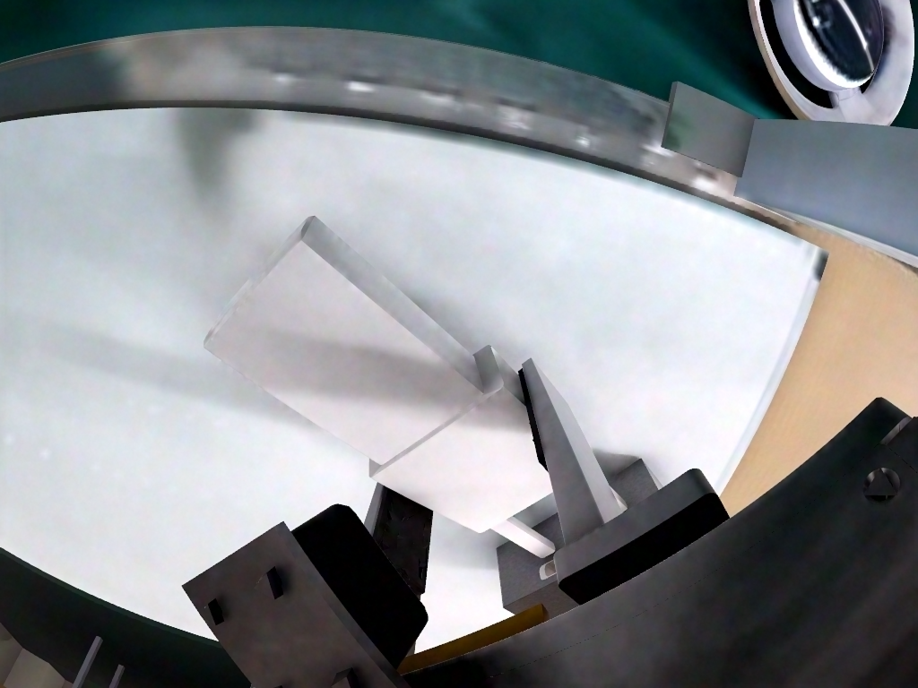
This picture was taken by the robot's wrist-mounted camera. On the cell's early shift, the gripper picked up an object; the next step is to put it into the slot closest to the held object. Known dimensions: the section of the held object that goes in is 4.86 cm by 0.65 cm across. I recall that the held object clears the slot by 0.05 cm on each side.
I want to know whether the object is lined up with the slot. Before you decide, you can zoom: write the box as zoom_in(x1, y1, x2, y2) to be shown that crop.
zoom_in(240, 148, 780, 688)
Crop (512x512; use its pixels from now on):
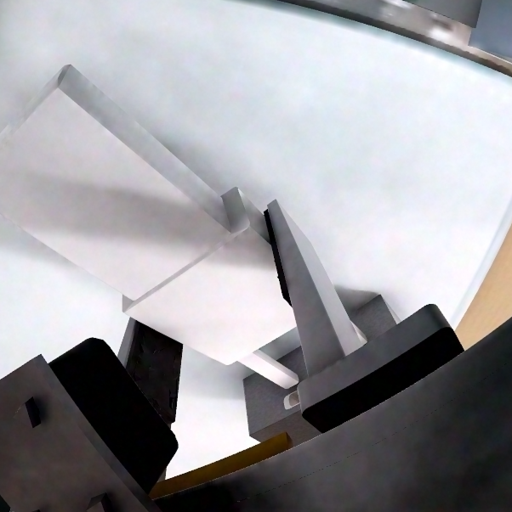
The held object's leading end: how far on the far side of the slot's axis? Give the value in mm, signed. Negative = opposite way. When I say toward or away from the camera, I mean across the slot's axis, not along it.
9.2
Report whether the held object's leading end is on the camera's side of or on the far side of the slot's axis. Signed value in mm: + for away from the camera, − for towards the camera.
9.2
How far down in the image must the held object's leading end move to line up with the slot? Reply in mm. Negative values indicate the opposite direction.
3.3
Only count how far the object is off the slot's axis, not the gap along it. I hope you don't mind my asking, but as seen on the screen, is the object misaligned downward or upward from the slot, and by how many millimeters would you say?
Upward, 3.3 mm
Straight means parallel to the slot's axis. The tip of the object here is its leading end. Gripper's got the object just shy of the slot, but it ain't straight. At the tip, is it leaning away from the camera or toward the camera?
Away
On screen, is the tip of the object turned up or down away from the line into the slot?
up
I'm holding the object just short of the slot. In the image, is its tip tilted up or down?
Up
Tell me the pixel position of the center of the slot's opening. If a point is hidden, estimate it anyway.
[331, 378]
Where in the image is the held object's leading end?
[324, 362]
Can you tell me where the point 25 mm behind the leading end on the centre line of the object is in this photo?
[300, 346]
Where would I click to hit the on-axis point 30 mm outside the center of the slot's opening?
[298, 349]
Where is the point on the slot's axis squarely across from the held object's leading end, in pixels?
[330, 376]
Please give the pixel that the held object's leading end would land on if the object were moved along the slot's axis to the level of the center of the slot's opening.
[325, 364]
